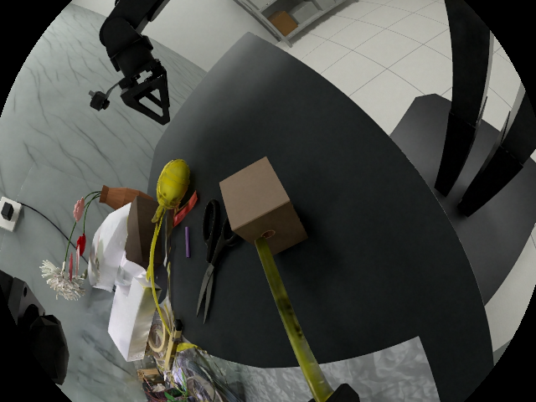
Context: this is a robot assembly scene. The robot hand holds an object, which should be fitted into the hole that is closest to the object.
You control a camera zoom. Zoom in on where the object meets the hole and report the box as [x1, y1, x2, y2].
[210, 200, 310, 300]
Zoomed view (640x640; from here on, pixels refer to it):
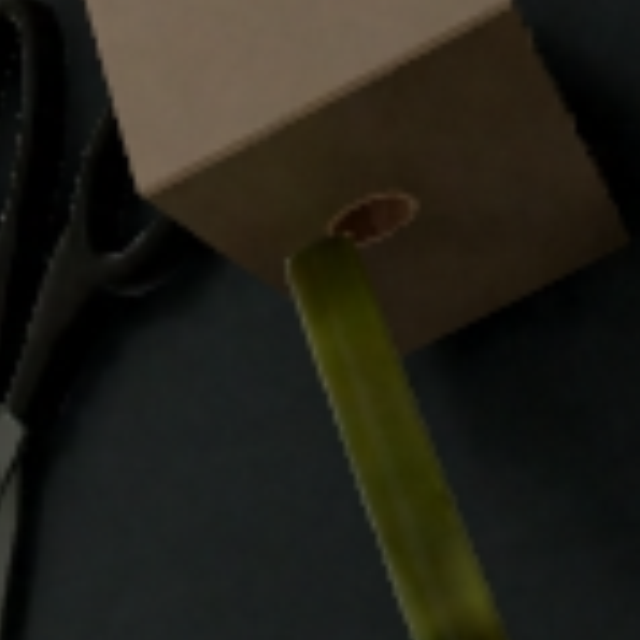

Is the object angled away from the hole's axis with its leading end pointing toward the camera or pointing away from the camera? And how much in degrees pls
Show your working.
If it were straight, the object would be seen about 64° from end-on
It's seen about 57° from end-on
Its back end leans 64 - 57 = 7° toward the camera, so its leading end points away from the camera
Answer: away, 7°

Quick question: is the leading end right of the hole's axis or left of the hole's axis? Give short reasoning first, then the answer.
Leading end at (317, 248), hole at (372, 219)
Gap along the axis ≈ 1.7 mm
Pushed straight in, it lands at (312, 234)
Its miss has a component of 61.9 px left
Scale that way ≈ 9.96 px/mm
Offset = 61.9 / 9.96 = 6.2 mm
Answer: left

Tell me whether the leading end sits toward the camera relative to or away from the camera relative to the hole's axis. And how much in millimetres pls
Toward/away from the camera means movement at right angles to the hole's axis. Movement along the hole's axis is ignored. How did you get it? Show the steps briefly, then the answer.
Leading end at (317, 248), hole at (372, 219)
Gap along the axis ≈ 1.7 mm
Pushed straight in, it lands at (312, 234)
Its miss has a component of 7.8 px toward the camera
Scale that way ≈ 4.37 px/mm
Offset = 7.8 / 4.37 = 1.8 mm
Answer: toward, 1.8 mm
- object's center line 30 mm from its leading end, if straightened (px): (424, 526)
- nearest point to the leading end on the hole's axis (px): (378, 233)
